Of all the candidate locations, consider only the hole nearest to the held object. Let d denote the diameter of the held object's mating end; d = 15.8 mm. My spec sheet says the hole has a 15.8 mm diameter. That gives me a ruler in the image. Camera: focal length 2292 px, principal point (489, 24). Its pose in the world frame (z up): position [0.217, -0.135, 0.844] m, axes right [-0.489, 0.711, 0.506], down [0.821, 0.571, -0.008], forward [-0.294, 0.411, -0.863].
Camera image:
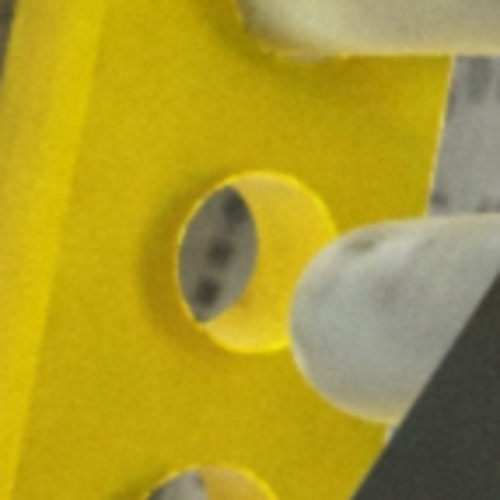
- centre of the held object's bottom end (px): (351, 321)
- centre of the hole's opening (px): (259, 262)
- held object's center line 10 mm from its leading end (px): (417, 322)
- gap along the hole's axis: 30.0 mm
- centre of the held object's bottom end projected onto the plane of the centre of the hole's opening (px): (203, 287)
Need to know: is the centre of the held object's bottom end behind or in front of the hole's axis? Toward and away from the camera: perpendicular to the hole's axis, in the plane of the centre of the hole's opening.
in front
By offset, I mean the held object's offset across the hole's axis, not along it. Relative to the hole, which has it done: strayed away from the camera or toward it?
toward
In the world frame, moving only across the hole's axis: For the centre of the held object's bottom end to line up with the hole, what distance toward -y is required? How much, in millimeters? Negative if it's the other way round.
-3.4
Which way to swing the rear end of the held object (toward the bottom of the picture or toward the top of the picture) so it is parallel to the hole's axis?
down
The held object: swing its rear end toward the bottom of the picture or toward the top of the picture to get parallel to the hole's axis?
down
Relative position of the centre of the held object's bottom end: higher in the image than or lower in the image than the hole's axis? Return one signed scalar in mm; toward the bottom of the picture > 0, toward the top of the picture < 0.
+3.3
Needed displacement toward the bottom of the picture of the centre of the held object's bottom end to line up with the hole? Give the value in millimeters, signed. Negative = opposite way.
-3.3
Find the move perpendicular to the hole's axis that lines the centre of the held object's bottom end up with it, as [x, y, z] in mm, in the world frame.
[-4.9, 3.4, 0.0]
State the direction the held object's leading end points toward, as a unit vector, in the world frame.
[0.12, -0.01, -0.99]
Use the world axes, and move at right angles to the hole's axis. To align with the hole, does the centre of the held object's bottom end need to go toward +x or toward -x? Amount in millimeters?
-x, 4.9 mm
